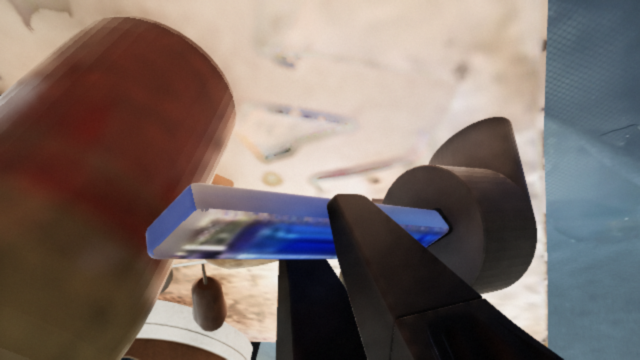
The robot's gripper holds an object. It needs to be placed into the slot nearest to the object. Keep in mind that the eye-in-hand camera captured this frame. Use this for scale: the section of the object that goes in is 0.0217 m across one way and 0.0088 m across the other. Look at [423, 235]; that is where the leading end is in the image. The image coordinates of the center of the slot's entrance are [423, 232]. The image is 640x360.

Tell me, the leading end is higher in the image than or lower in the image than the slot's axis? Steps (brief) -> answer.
Leading end at [423, 235], slot at [423, 232]
Gap along the axis ≈ 2.1 mm
Pushed straight in, it lands at [428, 235]
Its miss has a component of 3.0 px down in the image
Scale that way ≈ 3.07 px/mm
Offset = 3.0 / 3.07 = 1.0 mm
Answer: lower
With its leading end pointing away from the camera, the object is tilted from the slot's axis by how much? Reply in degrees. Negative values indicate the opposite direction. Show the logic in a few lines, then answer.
Leading end at [423, 235]
50 mm back along its center line: [291, 228]
If it were straight, that would be at [289, 245]
The difference has a component of 2.5 px closer to the camera
At about 1.94 px/mm, that's 2.5 / 1.94 = 1.3 mm
Its tail end leans asin(1.3 / 50) = 1° that way, so its leading end points farther from the camera
Answer: 1
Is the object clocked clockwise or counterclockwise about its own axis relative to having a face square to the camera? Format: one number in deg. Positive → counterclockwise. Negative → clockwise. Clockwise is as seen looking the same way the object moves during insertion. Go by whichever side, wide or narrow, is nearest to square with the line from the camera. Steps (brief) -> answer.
Across its leading end, its midline runs from [418, 224] to [429, 247]
Square to the camera, that would run from [423, 222] to [423, 248]
So it's rolled about 32° counterclockwise
Answer: 32
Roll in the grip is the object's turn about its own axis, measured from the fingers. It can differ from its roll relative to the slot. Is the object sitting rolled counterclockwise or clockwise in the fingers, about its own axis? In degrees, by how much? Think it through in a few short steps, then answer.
Across its leading end, its midline runs from [418, 224] to [429, 247]
Square in the fingers, that would run from [418, 224] to [428, 247]
So it's rolled about 2° counterclockwise
Answer: 2° counterclockwise
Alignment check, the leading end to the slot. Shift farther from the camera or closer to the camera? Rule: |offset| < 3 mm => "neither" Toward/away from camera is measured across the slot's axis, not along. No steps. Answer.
neither
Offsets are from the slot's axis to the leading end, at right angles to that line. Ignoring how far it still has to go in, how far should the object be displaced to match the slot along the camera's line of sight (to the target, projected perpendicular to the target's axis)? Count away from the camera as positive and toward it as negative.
+1.8 mm
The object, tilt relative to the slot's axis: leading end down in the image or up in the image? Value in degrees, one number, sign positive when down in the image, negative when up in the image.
5
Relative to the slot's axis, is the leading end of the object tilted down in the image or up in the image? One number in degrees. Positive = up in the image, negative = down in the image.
-5
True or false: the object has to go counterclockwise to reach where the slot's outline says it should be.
False.
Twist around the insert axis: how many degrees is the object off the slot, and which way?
4°, counterclockwise
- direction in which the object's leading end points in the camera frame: [0.82, 0.12, 0.56]
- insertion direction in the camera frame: [0.83, 0.03, 0.56]
